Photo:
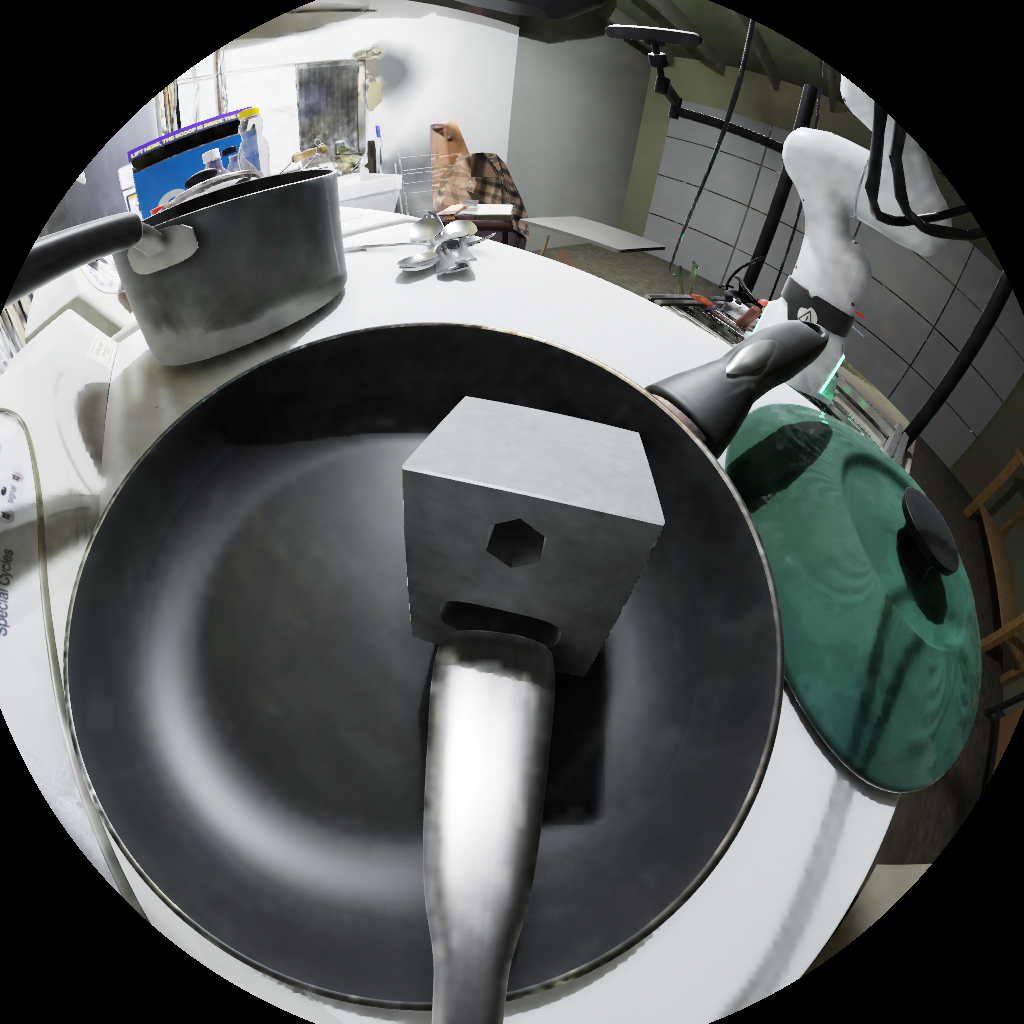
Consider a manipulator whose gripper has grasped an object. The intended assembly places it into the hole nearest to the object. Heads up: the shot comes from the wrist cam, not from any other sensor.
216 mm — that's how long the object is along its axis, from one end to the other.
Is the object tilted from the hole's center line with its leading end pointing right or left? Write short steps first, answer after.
Leading end at (497, 635)
50 mm back along its center line: (476, 893)
If it were straight, that would be at (431, 885)
The difference has a component of 43.9 px right
At about 7.25 px/mm, that's 43.9 / 7.25 = 6.1 mm
Its back end leans asin(6.1 / 50) = 7° that way, so its leading end points left
Final answer: Left

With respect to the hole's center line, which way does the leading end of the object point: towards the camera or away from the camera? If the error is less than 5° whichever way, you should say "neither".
Away

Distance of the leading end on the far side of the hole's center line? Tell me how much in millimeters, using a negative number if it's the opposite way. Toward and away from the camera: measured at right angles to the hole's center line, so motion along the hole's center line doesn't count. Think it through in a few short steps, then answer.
Leading end at (497, 635), hole at (499, 626)
Gap along the axis ≈ 0.8 mm
Pushed straight in, it lands at (498, 633)
Its miss has a component of 6.7 px away from the camera
Scale that way ≈ 2.84 px/mm
Offset = 6.7 / 2.84 = 2.4 mm
Final answer: +2.4
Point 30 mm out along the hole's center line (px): (462, 766)
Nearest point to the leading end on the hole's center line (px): (498, 629)
